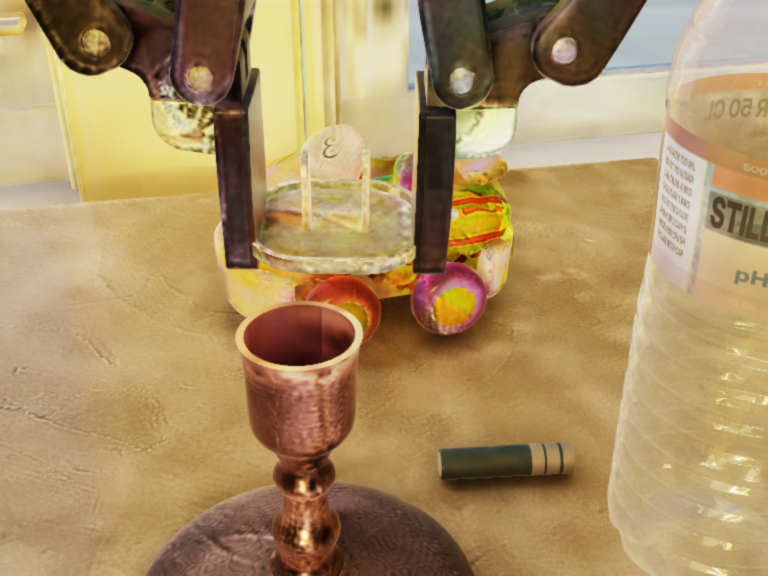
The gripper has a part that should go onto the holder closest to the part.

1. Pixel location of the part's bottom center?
[336, 230]
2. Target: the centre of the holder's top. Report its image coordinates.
[299, 333]
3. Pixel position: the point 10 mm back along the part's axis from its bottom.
[336, 190]
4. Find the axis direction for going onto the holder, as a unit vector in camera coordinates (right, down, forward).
[-0.01, 0.86, 0.51]
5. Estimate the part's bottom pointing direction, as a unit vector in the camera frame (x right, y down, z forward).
[-0.01, 0.82, 0.58]
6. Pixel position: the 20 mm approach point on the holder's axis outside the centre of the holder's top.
[296, 258]
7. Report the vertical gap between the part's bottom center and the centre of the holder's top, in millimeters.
28
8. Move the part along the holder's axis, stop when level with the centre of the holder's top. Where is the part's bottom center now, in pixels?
[338, 339]
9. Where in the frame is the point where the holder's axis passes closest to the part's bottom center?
[295, 226]
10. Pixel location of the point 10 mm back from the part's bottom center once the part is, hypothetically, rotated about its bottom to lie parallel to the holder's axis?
[336, 188]
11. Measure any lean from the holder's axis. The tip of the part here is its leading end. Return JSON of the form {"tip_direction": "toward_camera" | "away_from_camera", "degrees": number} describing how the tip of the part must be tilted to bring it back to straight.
{"tip_direction": "toward_camera", "degrees": 5}
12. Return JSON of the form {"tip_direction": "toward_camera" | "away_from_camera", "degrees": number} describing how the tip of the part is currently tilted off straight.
{"tip_direction": "away_from_camera", "degrees": 5}
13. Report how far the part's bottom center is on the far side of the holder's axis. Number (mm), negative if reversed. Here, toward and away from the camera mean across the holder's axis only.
-3
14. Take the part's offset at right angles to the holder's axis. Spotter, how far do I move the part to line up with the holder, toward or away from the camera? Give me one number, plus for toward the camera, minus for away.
-3 mm
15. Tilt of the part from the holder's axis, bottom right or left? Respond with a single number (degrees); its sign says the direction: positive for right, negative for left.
0
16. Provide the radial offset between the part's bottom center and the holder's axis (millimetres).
9
